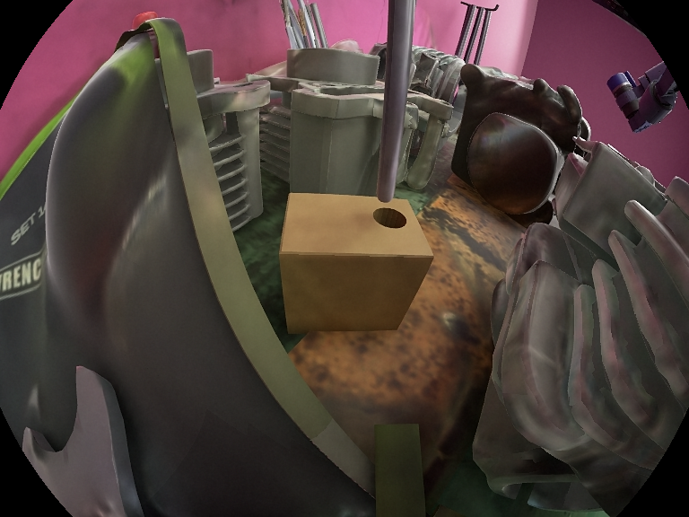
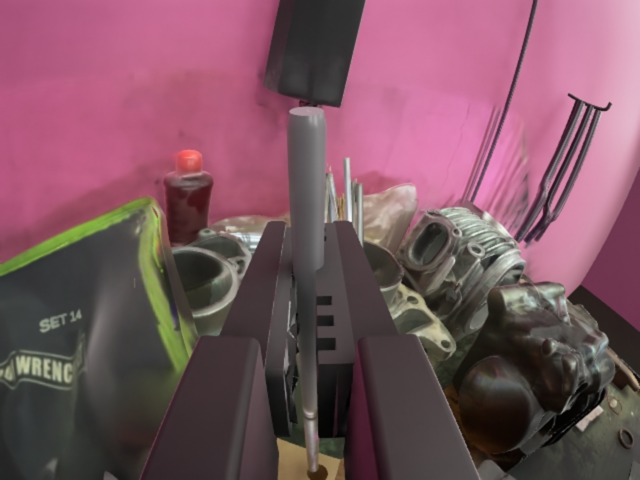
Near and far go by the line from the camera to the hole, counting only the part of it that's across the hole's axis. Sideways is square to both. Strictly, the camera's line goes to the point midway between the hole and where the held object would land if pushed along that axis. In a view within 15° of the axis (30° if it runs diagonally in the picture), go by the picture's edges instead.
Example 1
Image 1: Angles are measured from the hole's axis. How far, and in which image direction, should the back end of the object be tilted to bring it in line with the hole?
4° to the right
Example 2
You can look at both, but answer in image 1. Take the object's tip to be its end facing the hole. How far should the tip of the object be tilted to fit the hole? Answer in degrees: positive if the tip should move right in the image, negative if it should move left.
-4°
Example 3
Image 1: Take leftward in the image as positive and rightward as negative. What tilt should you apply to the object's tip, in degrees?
4°
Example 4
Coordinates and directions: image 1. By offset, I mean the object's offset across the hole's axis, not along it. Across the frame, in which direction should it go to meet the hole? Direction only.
right
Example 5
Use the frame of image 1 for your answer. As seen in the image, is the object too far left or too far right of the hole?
Too far left
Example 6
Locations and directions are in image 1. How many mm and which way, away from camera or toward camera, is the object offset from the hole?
2.3 mm toward the camera.
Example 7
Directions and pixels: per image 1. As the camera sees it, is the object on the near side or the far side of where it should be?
the near side
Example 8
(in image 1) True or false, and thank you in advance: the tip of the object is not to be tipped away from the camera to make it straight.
True
